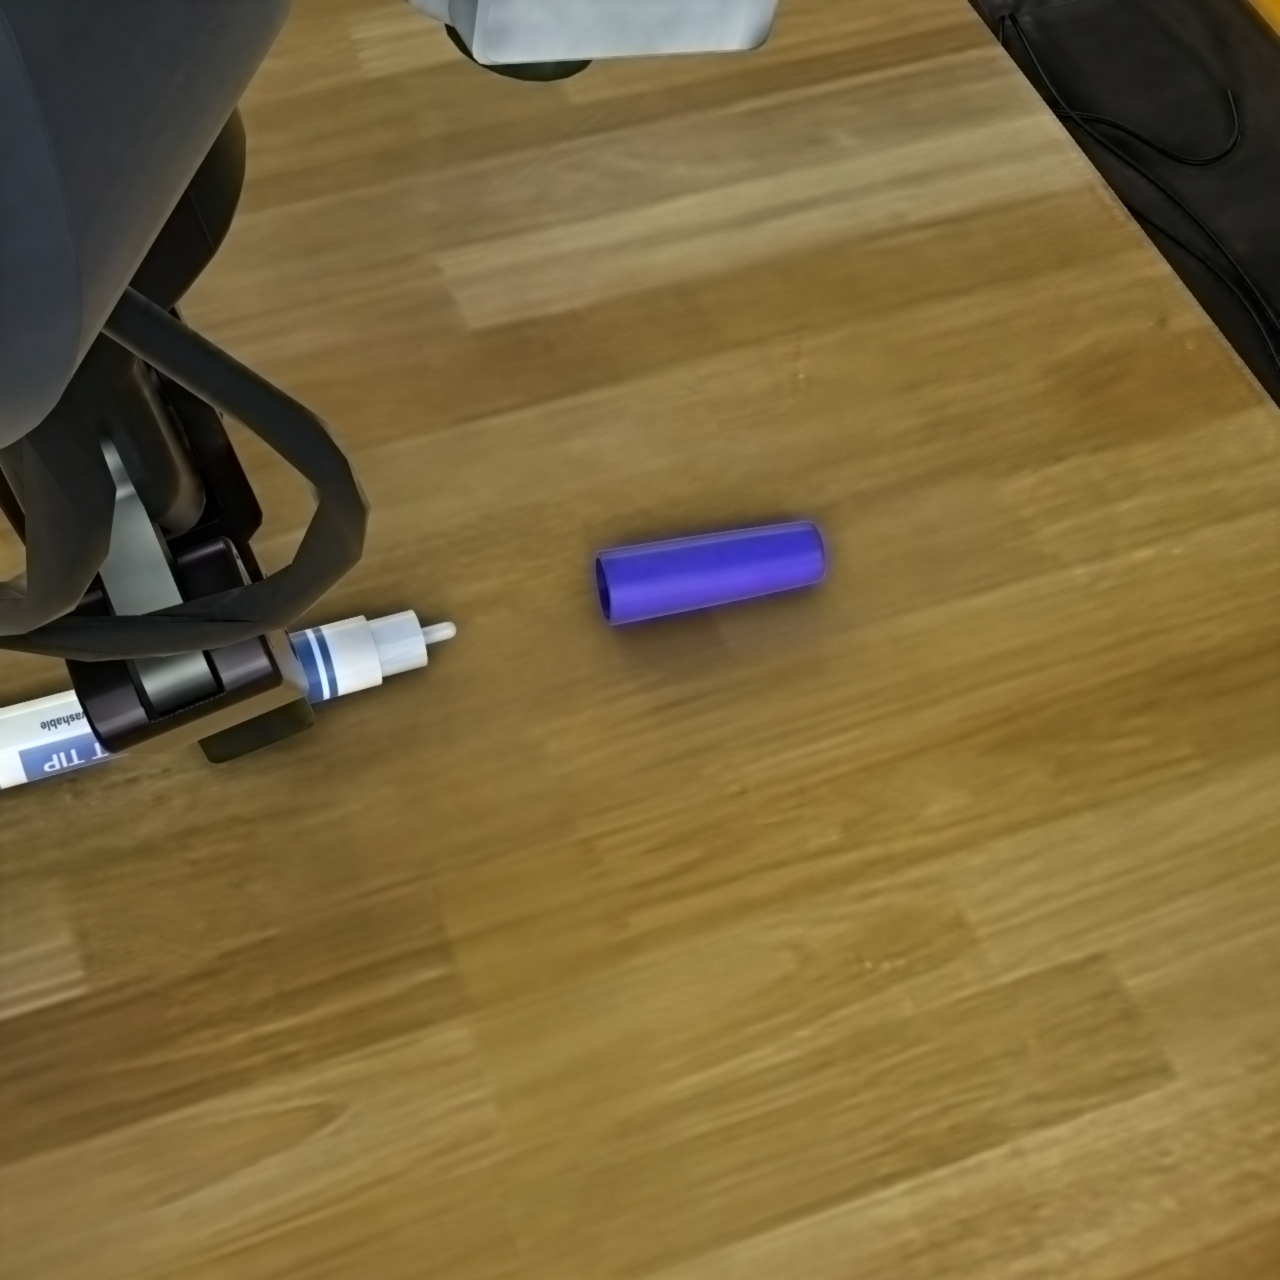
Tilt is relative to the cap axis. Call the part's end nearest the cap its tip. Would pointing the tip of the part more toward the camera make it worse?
No

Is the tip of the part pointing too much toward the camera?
No

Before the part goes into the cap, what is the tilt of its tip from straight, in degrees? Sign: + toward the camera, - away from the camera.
-5.8°

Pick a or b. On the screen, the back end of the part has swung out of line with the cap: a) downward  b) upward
a

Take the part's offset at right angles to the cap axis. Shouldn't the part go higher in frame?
Yes

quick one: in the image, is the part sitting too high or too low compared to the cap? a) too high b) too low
b

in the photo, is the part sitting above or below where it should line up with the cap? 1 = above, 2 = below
2
